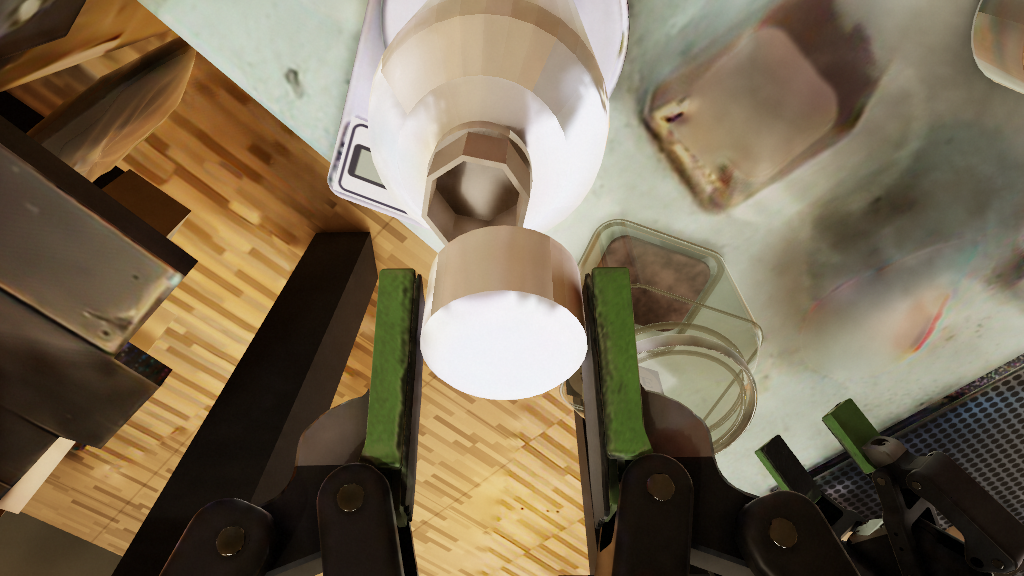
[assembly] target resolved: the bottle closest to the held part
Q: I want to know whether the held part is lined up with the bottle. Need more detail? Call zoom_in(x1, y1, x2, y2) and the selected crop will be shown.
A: zoom_in(300, 50, 640, 390)
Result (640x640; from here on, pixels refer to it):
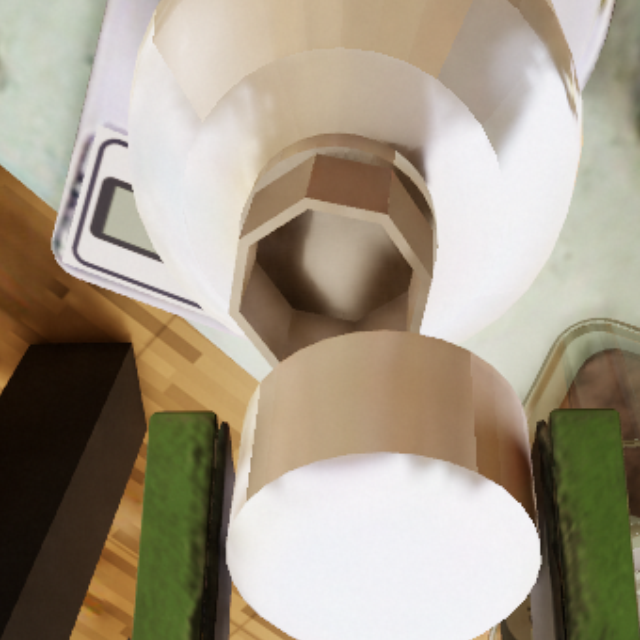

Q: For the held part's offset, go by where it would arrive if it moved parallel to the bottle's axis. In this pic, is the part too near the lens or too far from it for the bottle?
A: Too far

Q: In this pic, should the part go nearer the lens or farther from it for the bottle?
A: Nearer

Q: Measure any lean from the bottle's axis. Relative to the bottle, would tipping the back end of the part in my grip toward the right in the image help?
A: No

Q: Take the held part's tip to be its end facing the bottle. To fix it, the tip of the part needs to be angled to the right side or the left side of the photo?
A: It needs to be angled to the right side.

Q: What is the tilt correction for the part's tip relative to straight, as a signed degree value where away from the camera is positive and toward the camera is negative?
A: +12°

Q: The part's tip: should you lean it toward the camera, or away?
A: away
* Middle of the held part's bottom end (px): [385, 440]
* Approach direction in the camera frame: [0.02, -0.55, 0.84]

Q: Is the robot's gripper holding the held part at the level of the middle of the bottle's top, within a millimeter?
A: No
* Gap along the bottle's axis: 26 mm
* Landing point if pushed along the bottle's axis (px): [390, 336]
